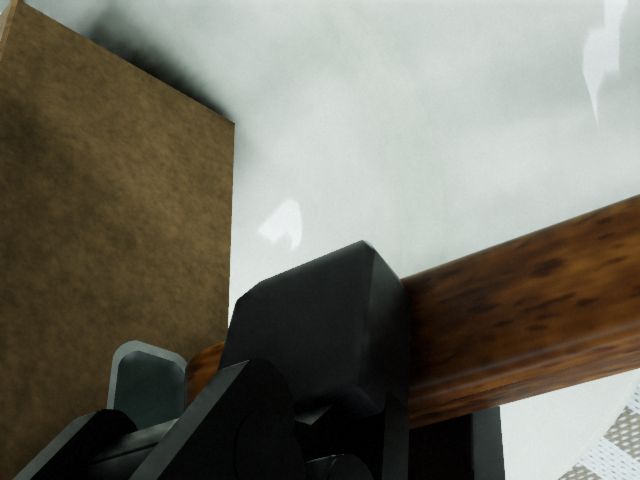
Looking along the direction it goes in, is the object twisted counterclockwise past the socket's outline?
Yes.
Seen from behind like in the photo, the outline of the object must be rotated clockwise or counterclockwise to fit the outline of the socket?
clockwise
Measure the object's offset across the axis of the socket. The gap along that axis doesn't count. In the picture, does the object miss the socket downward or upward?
It misses downward in the picture.
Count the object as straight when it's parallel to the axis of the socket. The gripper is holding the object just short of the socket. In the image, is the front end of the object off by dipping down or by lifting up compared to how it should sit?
up
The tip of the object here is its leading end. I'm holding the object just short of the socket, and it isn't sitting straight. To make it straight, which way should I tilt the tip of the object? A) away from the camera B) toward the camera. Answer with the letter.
A
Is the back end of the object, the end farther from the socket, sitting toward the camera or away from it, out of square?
Away from it
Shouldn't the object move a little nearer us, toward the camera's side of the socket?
Yes
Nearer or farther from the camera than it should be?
farther
